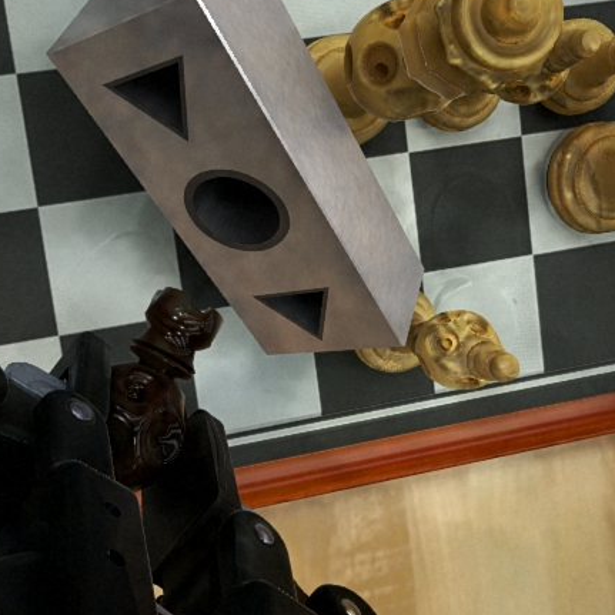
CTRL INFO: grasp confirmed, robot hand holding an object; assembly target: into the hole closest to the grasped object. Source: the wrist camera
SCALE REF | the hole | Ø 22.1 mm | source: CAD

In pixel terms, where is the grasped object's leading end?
(191, 303)
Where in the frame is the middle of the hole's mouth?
(235, 211)
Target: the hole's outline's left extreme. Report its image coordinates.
(193, 192)
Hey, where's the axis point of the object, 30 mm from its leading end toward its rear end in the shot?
(128, 426)
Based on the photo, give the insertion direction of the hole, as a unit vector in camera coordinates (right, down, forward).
[0.37, -0.72, 0.58]
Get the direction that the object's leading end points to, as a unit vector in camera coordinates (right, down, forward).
[0.45, -0.85, 0.28]
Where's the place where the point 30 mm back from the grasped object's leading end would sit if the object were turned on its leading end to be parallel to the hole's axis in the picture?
(138, 416)
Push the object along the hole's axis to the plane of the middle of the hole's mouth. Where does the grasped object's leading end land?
(234, 213)
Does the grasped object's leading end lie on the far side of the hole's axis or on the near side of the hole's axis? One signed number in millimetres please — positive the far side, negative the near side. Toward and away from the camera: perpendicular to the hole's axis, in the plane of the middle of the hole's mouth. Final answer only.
0.5
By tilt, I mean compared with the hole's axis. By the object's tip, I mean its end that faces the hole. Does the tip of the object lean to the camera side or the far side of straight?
It leans to the camera side, by 19.1°.
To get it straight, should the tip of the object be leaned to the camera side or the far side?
Lean it 19.1° to the far side.
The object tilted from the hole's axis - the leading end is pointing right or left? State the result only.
right
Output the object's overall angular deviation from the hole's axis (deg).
19.2°
